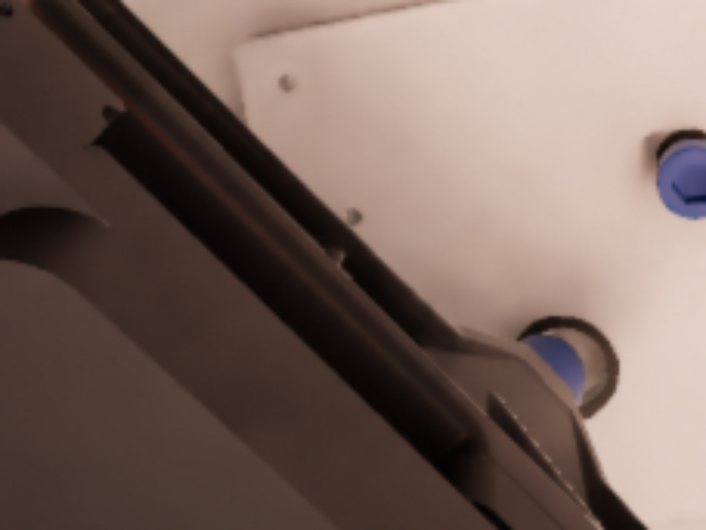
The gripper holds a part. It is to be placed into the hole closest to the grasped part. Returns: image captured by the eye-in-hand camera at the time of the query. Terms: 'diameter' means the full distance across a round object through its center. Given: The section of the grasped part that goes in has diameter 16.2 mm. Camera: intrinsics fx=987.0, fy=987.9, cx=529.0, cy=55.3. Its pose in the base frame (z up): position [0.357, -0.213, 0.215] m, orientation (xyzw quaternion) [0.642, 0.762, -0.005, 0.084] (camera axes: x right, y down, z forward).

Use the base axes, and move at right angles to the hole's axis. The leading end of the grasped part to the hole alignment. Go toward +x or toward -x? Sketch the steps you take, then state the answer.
Move to the right ≈ 3.5 mm, along [0.08, 1.00, 0.00]
Move away from the viewer ≈ 0.7 mm, along [1.00, -0.08, 0.00]
x: 3.5 × 0.08 + 0.7 × 1.0 = 1.0 mm
Answer: +x
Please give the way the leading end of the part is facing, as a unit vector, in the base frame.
[0.12, 0.12, -0.99]
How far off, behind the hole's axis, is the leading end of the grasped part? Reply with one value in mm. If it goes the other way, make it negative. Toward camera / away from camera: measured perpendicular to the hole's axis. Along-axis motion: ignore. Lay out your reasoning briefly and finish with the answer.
Leading end at (544, 375), hole at (564, 369)
Gap along the axis ≈ 6.9 mm
Pushed straight in, it lands at (548, 361)
Its miss has a component of 3.4 px toward the viewer
Scale that way ≈ 4.76 px/mm
Offset = 3.4 / 4.76 = 0.7 mm
Answer: -0.7
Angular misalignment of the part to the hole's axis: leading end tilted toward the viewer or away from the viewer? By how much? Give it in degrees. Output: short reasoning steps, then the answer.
Leading end at (544, 375)
10 mm back along its center line: (533, 390)
If it were straight, that would be at (538, 398)
The difference has a component of 5.6 px toward the viewer
At about 5.17 px/mm, that's 5.6 / 5.17 = 1.1 mm
Its back end leans asin(1.1 / 10) = 6° that way, so its leading end points away from the viewer
Answer: Away, 6°
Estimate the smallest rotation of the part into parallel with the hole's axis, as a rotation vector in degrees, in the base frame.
[-7, 7, 0]
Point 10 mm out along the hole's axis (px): (559, 391)
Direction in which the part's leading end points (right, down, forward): [0.23, 0.04, 0.97]
